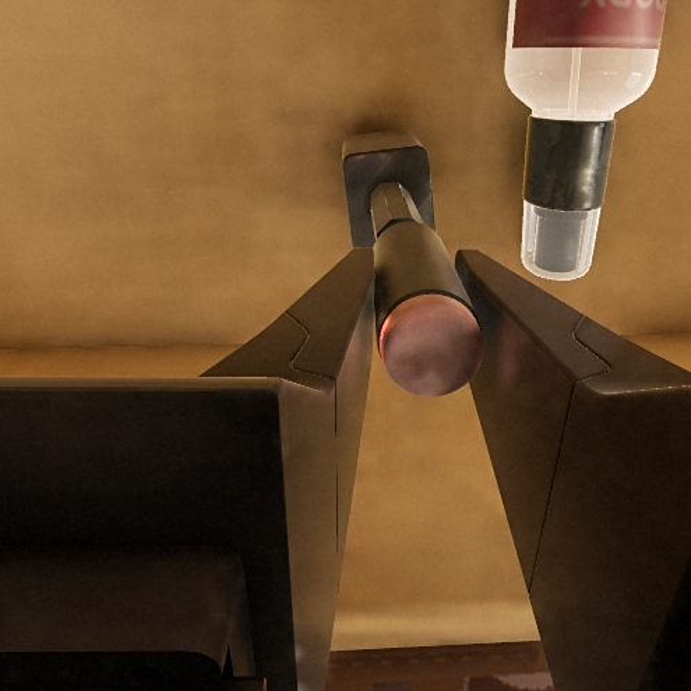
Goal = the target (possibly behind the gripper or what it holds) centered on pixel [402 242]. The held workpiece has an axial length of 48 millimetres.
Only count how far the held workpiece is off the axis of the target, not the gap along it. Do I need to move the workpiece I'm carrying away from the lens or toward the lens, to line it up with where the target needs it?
I need to move it toward the lens.
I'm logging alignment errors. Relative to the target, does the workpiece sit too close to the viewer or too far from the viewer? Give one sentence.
It sits too far from the viewer.
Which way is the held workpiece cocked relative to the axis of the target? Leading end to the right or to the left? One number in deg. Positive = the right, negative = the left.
1
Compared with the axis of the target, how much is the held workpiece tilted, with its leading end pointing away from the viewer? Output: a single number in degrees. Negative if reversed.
3
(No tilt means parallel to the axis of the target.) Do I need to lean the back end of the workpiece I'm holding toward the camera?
No.
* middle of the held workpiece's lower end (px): (408, 257)
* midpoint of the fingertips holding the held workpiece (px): (406, 272)
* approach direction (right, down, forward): [-0.05, -0.27, 0.96]
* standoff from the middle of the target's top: 5 mm
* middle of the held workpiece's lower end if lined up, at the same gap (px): (404, 249)
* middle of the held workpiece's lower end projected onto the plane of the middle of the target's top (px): (406, 250)
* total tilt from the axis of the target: 4°
